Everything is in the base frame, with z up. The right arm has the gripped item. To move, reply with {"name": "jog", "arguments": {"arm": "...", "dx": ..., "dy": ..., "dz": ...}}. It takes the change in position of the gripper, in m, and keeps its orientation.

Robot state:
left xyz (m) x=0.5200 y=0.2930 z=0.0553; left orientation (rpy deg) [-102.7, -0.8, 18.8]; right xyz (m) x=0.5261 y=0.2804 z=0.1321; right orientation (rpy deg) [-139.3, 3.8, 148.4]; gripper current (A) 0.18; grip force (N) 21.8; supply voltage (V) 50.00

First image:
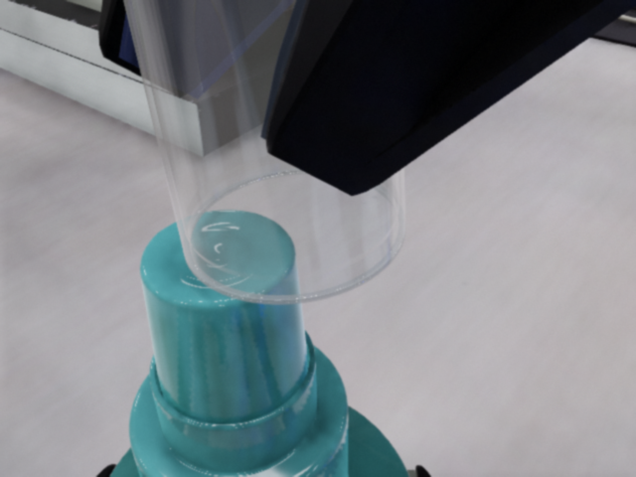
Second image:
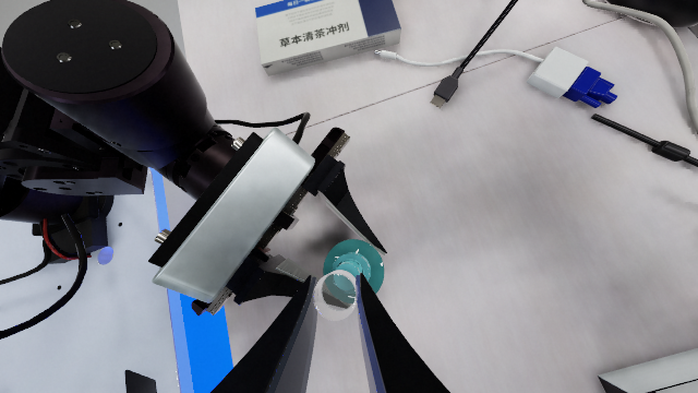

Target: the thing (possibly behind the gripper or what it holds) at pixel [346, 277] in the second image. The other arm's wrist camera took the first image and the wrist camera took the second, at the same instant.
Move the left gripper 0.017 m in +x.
{"name": "jog", "arguments": {"arm": "left", "dx": 0.0170, "dy": 0.0000, "dz": 0.0000}}
